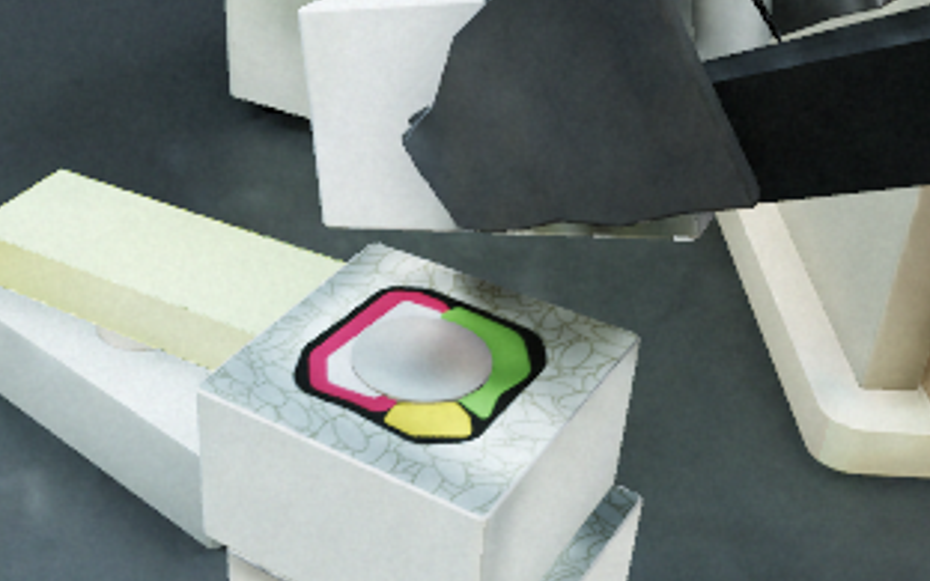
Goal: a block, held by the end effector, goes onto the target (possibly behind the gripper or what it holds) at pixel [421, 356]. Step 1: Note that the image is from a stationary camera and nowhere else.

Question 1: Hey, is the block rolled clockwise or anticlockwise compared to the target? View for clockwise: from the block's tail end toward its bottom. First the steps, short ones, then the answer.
Across its bottom, its midline runs from [392, 181] to [738, 187]
Matched to the target, that would run from [402, 174] to [731, 195]
So it's rolled about 8° anticlockwise
Final answer: anticlockwise

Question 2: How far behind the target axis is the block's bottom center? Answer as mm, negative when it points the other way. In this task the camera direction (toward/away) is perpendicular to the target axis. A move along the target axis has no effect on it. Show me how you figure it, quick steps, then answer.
Bottom at [553, 184], target at [421, 356]
Gap along the axis ≈ 19.0 mm
Pushed straight on, it lands at [535, 327]
Its miss has a component of 39.6 px away from the viewer
Scale that way ≈ 5.09 px/mm
Offset = 39.6 / 5.09 = 7.8 mm
Final answer: 7.8

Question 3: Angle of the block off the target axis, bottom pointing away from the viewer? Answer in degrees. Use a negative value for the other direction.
-12

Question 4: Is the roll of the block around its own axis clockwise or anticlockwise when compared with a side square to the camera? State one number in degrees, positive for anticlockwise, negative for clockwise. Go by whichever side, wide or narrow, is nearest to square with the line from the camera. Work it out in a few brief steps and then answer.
Across its bottom, its midline runs from [392, 181] to [738, 187]
Square to the camera, that would run from [378, 197] to [740, 169]
So it's rolled about 18° clockwise
Final answer: -18
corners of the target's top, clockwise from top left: [189, 383], [372, 235], [646, 330], [486, 518]
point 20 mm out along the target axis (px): [431, 203]
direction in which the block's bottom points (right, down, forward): [0.15, 0.92, 0.35]
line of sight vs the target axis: 53 degrees
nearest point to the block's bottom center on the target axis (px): [430, 211]
